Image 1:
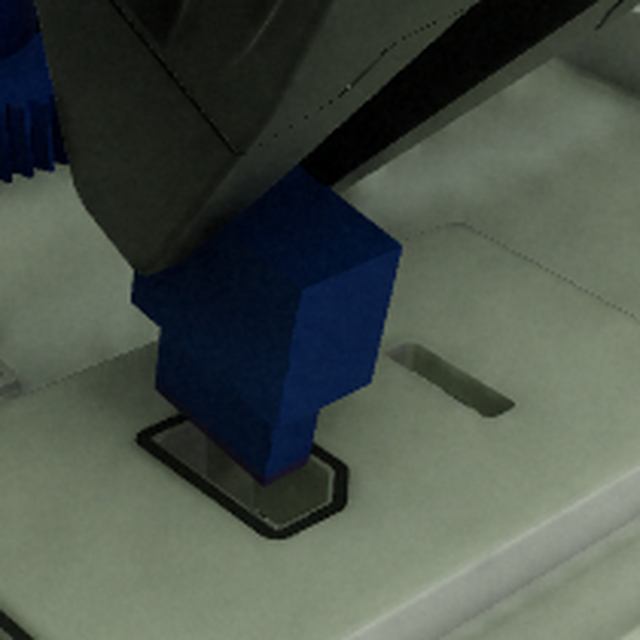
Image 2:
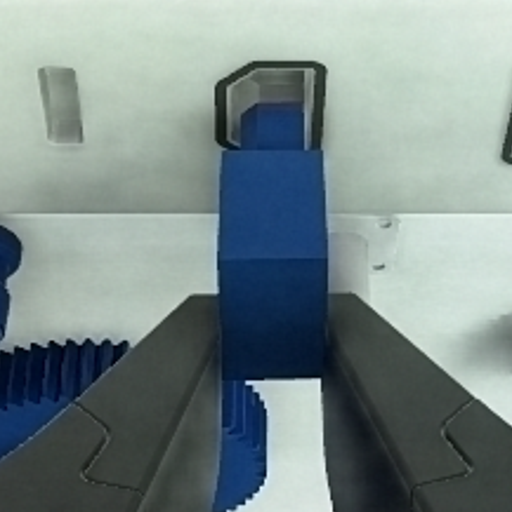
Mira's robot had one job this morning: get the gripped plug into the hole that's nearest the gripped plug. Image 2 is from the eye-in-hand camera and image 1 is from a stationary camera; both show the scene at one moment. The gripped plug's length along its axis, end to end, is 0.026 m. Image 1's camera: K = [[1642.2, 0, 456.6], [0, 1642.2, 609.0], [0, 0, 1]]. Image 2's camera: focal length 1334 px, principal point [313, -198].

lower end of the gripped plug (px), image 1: [238, 422]
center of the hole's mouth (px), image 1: [250, 462]
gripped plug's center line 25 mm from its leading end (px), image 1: [270, 213]
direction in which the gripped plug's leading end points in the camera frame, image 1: [-0.21, 0.65, 0.73]
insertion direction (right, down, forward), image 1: [-0.09, 0.75, 0.65]
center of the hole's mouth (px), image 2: [271, 115]
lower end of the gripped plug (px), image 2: [272, 149]
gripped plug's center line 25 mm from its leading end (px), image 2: [273, 312]
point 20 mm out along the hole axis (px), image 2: [271, 255]
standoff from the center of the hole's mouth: 4.0 mm
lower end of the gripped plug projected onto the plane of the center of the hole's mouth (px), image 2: [272, 123]
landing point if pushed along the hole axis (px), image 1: [238, 454]

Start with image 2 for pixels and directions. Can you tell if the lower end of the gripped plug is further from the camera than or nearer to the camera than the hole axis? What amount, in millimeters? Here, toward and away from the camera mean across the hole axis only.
further, 1.7 mm

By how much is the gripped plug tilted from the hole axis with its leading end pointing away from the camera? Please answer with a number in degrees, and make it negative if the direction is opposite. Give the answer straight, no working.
9.9

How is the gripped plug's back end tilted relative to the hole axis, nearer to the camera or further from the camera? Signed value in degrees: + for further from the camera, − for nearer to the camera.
-9.9

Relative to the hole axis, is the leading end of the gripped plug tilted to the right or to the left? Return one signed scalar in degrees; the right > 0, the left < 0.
-0.3

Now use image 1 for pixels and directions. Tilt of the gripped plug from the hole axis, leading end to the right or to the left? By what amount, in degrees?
left, 6.3°

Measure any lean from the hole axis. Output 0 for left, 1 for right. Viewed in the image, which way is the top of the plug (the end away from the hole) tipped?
1

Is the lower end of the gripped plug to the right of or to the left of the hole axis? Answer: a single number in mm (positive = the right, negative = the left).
-1.2
